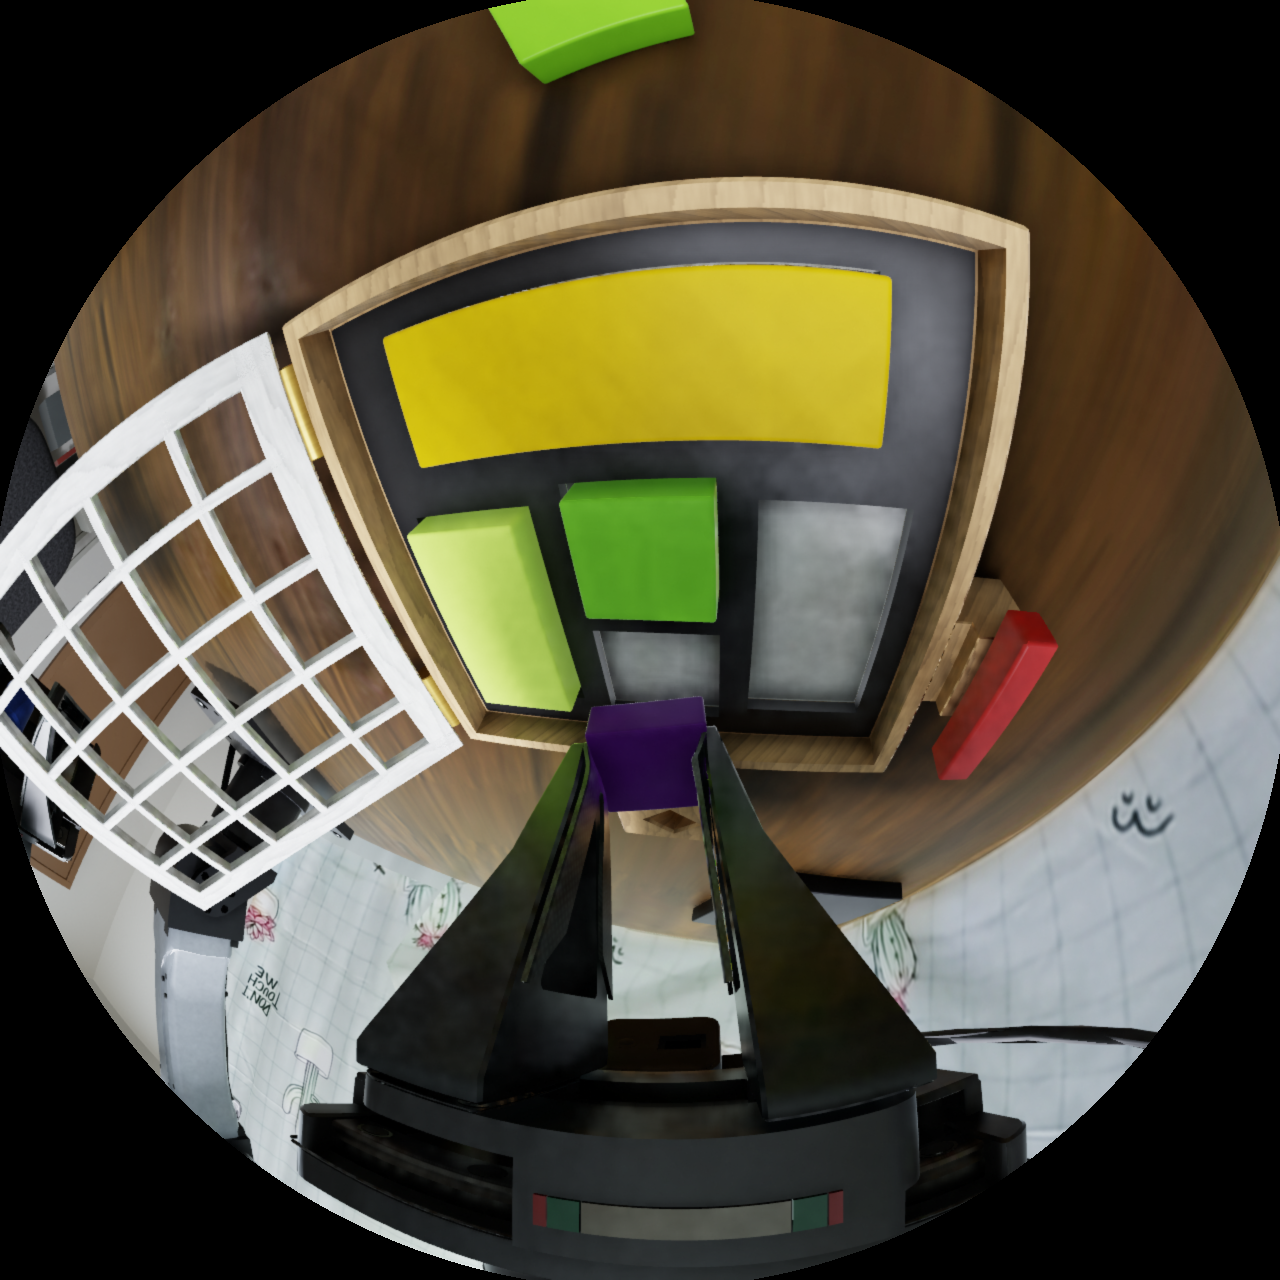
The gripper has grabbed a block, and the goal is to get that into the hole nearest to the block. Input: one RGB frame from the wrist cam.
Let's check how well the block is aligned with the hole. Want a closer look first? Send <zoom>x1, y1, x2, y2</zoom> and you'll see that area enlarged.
<zoom>570, 580, 830, 840</zoom>
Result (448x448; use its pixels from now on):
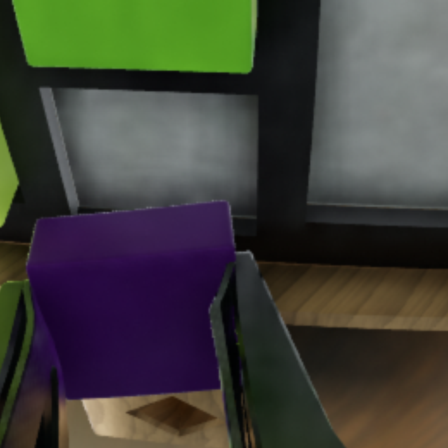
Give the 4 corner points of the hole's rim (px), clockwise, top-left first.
(37, 86), (258, 94), (257, 236), (73, 223)
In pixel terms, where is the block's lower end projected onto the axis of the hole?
(142, 228)
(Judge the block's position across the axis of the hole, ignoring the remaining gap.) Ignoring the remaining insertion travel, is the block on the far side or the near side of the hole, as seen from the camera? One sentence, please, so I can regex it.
It is on the far side.
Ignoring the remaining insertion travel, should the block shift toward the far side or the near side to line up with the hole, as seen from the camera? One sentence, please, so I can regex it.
It should shift toward the near side.
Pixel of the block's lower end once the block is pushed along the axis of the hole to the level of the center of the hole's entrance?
(156, 221)
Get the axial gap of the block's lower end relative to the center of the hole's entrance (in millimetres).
11.4 mm
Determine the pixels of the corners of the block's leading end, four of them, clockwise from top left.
(35, 216), (228, 197), (241, 336), (71, 350)
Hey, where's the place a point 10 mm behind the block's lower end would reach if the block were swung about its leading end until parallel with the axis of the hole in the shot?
(132, 338)
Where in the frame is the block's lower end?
(144, 281)
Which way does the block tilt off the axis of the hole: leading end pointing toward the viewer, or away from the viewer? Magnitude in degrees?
Away, 16°
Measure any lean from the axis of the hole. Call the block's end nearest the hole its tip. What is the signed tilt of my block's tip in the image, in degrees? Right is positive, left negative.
-6°
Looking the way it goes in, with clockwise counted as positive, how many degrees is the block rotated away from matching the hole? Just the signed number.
-4
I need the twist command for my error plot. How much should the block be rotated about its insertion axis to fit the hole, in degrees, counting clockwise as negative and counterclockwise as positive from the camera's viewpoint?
-4°
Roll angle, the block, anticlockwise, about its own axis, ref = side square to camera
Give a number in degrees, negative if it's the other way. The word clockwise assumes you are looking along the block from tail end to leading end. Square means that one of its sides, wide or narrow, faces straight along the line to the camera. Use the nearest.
9
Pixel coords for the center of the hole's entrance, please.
(155, 167)
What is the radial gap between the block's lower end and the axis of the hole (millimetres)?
12.8 mm
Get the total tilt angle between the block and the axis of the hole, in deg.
17°
